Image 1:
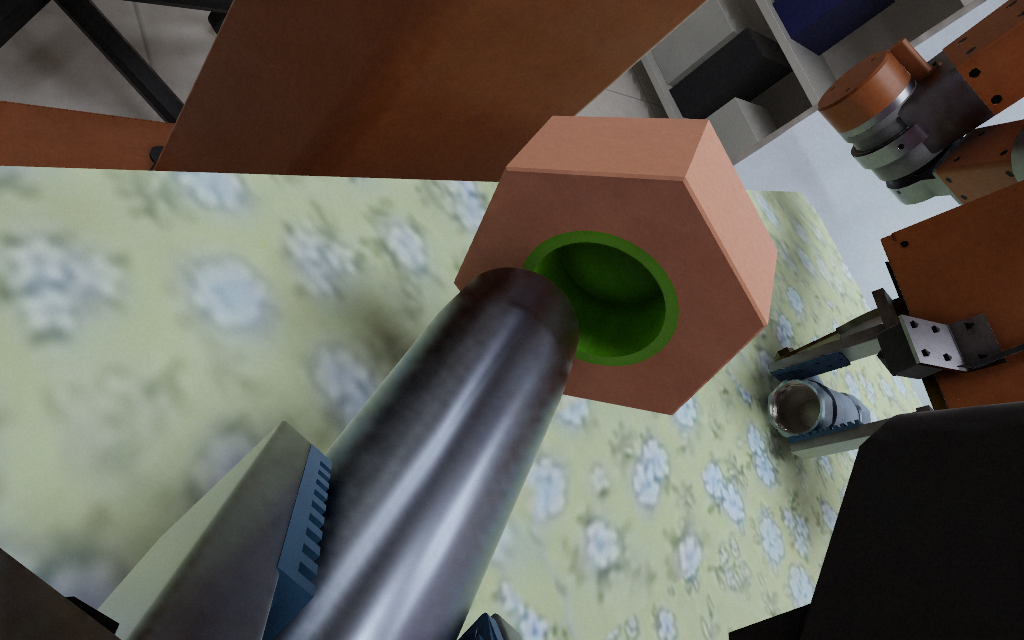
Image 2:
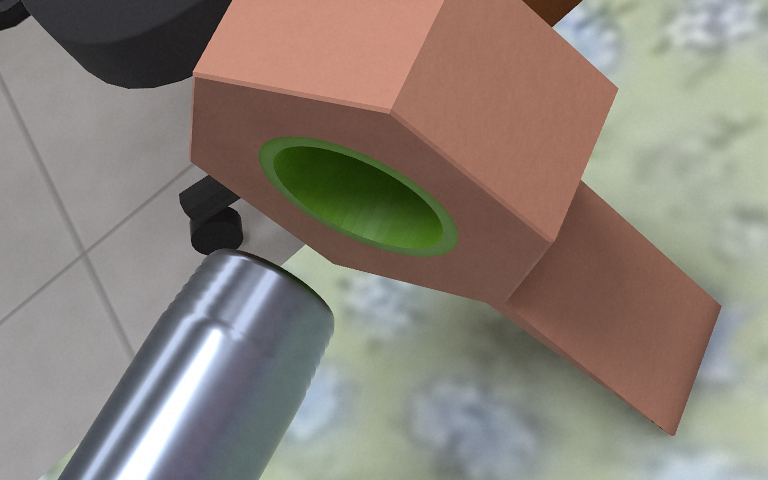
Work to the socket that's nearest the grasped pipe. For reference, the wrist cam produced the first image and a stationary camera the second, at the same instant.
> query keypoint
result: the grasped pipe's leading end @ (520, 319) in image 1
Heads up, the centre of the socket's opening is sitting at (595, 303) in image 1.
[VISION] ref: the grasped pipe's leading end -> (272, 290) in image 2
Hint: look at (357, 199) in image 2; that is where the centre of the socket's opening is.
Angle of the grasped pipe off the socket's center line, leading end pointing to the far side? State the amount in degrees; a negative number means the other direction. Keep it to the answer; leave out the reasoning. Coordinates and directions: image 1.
+5
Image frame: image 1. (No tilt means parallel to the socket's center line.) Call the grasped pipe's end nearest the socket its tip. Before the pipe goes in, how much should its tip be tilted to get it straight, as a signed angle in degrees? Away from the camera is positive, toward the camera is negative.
-5°
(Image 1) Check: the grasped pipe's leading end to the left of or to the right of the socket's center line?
Left
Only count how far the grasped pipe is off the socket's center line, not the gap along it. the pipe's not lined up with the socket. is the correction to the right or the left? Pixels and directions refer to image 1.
to the right
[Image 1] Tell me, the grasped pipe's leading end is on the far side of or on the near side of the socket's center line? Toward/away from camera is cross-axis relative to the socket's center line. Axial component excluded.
Near side
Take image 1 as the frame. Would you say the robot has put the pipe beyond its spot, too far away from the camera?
No
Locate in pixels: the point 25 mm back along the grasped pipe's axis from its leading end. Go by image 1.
(481, 383)
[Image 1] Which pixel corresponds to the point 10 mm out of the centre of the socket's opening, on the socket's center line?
(584, 325)
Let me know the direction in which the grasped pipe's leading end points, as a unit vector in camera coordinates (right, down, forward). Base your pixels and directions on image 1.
[0.34, -0.54, 0.77]
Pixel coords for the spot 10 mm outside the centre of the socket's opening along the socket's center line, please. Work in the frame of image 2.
(336, 242)
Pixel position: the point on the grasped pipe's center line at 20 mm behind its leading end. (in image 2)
(222, 374)
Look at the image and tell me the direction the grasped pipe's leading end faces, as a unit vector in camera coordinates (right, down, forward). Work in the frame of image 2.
[0.45, -0.80, 0.40]
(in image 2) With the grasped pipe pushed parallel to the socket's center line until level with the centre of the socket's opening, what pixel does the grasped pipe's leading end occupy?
(315, 204)
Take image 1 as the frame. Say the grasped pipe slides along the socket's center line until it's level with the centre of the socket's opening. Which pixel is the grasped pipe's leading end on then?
(549, 272)
